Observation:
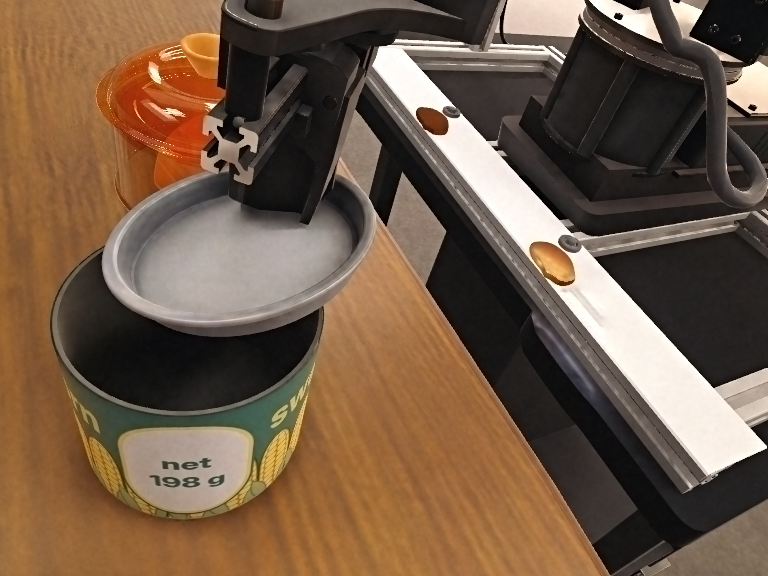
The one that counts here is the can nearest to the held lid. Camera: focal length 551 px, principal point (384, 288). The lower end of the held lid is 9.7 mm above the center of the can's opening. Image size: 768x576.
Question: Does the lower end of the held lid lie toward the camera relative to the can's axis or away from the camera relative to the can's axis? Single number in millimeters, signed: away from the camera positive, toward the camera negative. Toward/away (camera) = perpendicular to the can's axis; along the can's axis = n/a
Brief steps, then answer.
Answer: Leading end at (249, 254), can at (197, 305)
Gap along the axis ≈ 9.7 mm
Pushed straight in, it lands at (247, 280)
Its miss has a component of 26.7 px away from the camera
Scale that way ≈ 2.77 px/mm
Offset = 26.7 / 2.77 = 9.6 mm
Final answer: 9.6
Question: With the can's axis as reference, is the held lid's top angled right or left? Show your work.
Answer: Leading end at (249, 254)
10 mm back along its center line: (241, 222)
If it were straight, that would be at (251, 224)
The difference has a component of 10.3 px left
At about 4.17 px/mm, that's 10.3 / 4.17 = 2.5 mm
Its top leans asin(2.5 / 10) = 14° that way, so its leading end points right
Final answer: left
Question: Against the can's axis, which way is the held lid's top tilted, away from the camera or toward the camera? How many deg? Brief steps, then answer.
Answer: Leading end at (249, 254)
10 mm back along its center line: (241, 222)
If it were straight, that would be at (251, 224)
The difference has a component of 2.6 px away from the camera
At about 2.6 px/mm, that's 2.6 / 2.6 = 1.0 mm
Its top leans asin(1.0 / 10) = 6° that way, so its leading end points toward the camera
Final answer: away, 6°
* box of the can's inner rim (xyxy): [58, 227, 318, 411]
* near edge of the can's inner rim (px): (189, 413)
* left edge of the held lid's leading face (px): (131, 272)
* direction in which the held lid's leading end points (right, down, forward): [0.04, 0.75, 0.67]
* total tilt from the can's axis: 15°
